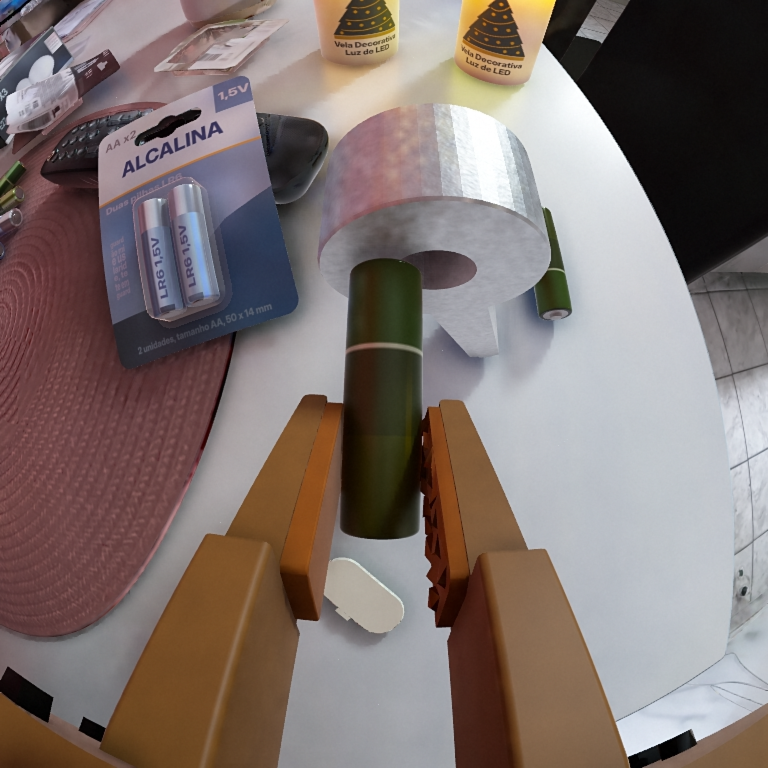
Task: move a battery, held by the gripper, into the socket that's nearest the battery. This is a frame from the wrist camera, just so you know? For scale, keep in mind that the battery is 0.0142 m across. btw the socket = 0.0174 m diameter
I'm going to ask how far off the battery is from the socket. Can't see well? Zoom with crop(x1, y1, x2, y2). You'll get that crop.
crop(170, 190, 610, 630)
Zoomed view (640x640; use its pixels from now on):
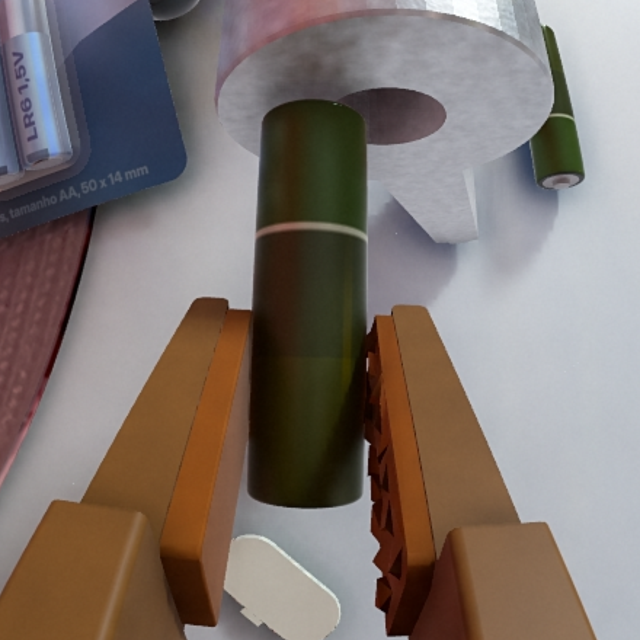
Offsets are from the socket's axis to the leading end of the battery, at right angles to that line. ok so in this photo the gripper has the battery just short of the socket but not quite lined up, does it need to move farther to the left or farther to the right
farther to the right
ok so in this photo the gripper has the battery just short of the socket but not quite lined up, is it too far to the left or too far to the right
too far to the left
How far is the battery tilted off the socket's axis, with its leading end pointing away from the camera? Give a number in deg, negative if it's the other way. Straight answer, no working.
-1
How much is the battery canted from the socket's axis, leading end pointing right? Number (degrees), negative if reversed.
1
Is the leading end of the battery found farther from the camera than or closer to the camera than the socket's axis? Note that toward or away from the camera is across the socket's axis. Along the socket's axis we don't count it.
closer
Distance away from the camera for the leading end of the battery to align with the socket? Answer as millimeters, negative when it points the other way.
3.6
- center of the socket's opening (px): (385, 119)
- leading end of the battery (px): (314, 112)
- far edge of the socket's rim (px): (382, 145)
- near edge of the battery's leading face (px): (310, 88)
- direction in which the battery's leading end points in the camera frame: [0.02, -0.98, 0.18]
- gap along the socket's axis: 0.8 mm
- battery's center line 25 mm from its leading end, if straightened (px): (312, 294)
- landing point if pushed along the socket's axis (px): (314, 107)
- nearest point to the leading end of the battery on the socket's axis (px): (385, 124)
